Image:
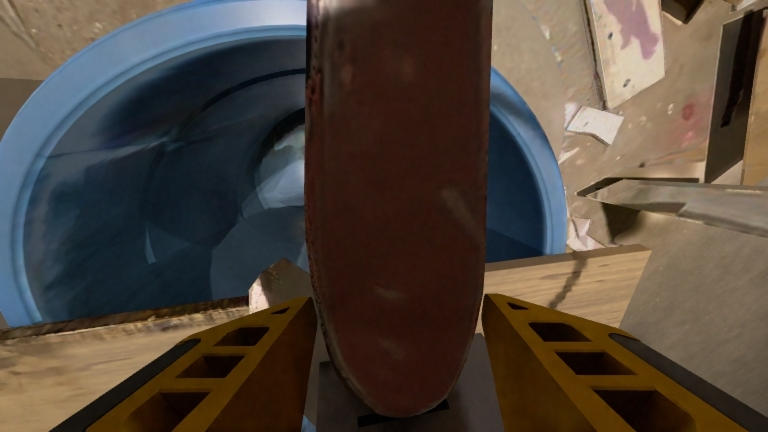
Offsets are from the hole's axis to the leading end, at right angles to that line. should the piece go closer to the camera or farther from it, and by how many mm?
farther from the camera, 1.9 mm
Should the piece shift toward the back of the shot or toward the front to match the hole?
Toward the back
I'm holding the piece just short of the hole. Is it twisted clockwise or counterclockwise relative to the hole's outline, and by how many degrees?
Clockwise, 12 degrees.
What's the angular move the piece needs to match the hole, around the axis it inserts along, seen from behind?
12 degrees counterclockwise
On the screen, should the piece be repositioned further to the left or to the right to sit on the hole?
It should be repositioned further to the right.
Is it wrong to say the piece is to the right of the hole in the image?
Yes
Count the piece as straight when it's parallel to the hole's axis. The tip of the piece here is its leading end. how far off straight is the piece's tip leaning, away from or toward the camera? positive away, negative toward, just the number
+4°
